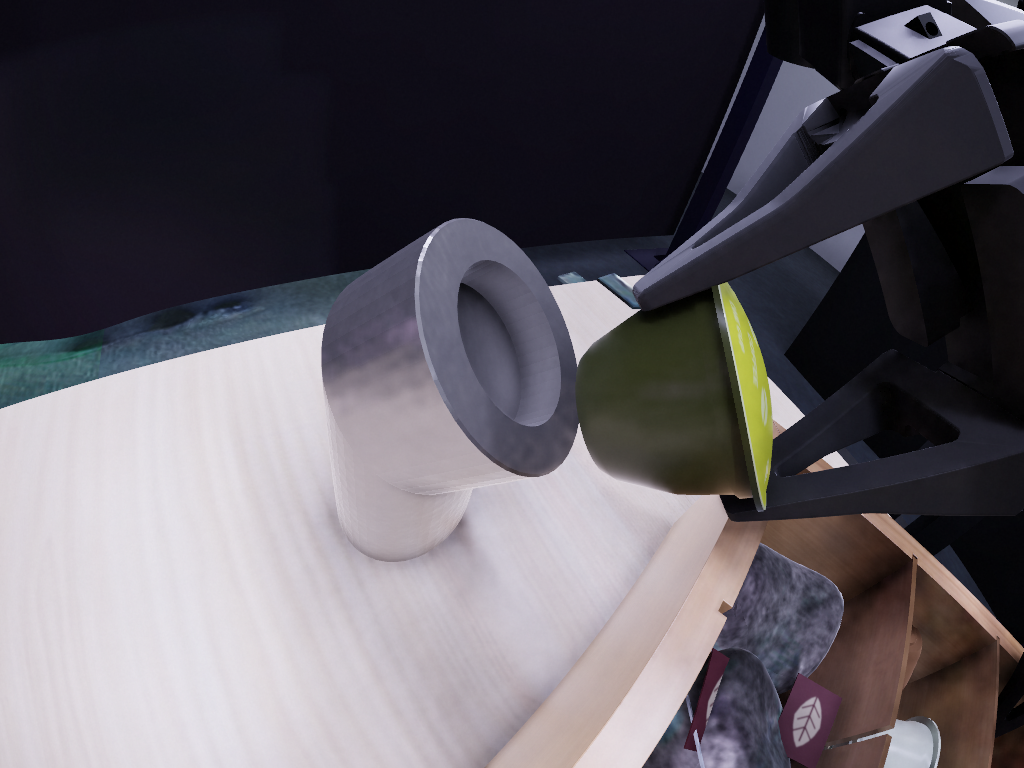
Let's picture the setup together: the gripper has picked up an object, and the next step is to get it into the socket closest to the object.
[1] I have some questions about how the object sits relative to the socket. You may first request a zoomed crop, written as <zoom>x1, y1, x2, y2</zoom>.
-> <zoom>410, 70, 930, 590</zoom>
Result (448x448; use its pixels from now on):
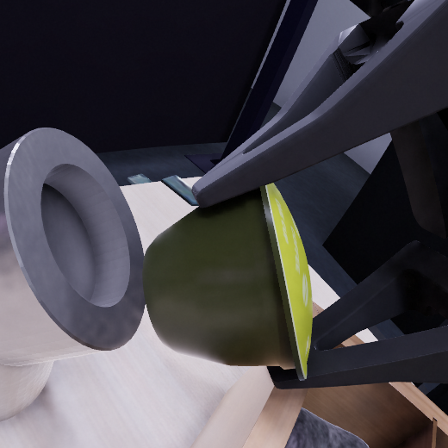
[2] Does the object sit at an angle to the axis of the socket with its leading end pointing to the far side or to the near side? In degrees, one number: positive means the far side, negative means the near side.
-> -1
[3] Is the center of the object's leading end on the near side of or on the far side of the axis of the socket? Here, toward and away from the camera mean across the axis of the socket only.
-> near side
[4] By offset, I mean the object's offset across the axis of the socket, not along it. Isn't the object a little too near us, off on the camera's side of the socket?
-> Yes
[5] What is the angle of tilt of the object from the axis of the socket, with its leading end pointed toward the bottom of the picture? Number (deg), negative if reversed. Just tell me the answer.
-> -4
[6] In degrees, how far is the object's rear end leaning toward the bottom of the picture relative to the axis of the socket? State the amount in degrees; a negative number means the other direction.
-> 4
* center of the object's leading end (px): (162, 295)
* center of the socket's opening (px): (91, 233)
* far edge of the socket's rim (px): (123, 228)
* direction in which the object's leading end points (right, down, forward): [-0.83, 0.20, 0.51]
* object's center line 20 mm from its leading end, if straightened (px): (232, 277)
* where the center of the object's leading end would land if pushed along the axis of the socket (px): (108, 310)
